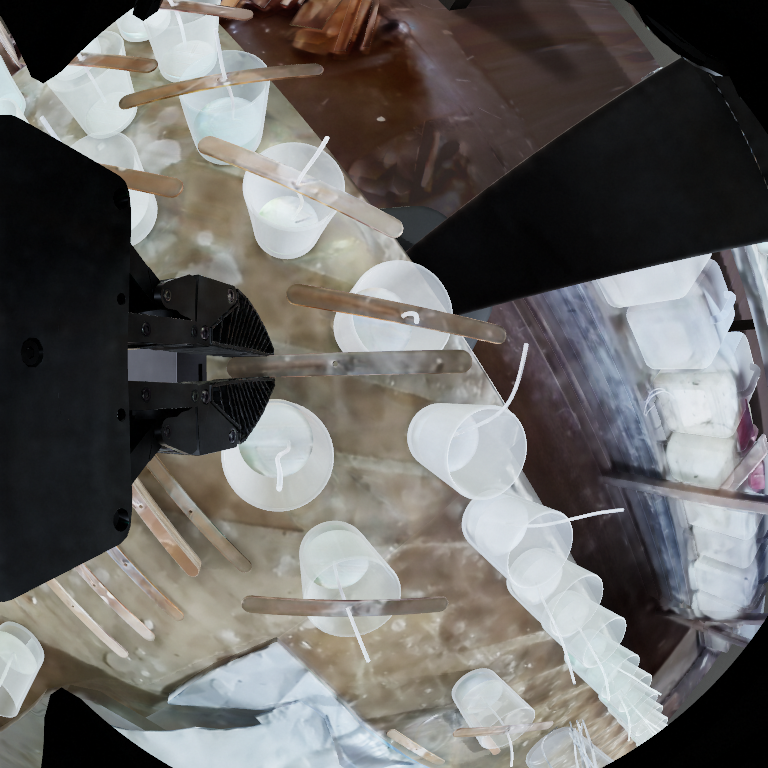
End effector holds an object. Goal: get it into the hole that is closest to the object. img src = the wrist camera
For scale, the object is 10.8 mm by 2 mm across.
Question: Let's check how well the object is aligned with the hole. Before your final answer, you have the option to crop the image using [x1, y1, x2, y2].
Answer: [160, 310, 290, 440]
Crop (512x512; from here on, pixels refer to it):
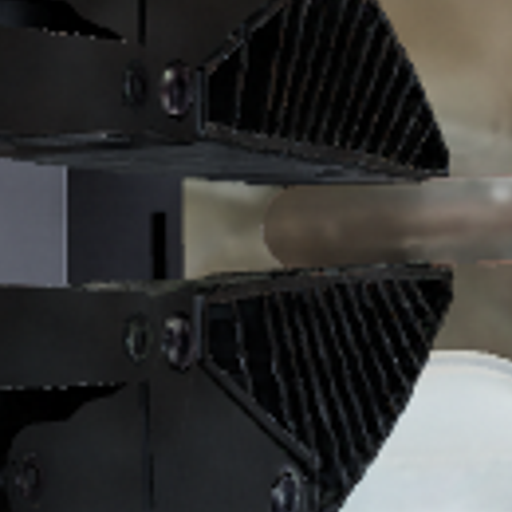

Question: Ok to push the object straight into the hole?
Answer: Not yet. Tilt the object's back end 7° to the near side, pivoting on its leading end. Shift the object 3 mm toward the bottom of the picture and 2 mm to the near side. Then push it straight in.

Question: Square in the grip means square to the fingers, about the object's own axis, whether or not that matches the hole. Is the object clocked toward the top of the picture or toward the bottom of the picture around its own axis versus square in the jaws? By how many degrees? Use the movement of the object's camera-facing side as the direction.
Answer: 1° up

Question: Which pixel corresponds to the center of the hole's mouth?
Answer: (159, 255)

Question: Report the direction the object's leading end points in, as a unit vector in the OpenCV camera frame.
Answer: [-0.99, 0.02, 0.10]

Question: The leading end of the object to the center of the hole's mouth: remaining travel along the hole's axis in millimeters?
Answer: 17 mm

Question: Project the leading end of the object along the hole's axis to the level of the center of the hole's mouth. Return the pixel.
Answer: (166, 230)

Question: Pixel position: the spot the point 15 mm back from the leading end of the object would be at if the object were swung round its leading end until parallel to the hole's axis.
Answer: (360, 225)

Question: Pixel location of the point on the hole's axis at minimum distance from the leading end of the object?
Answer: (257, 253)

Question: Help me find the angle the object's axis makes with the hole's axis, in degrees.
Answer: 7
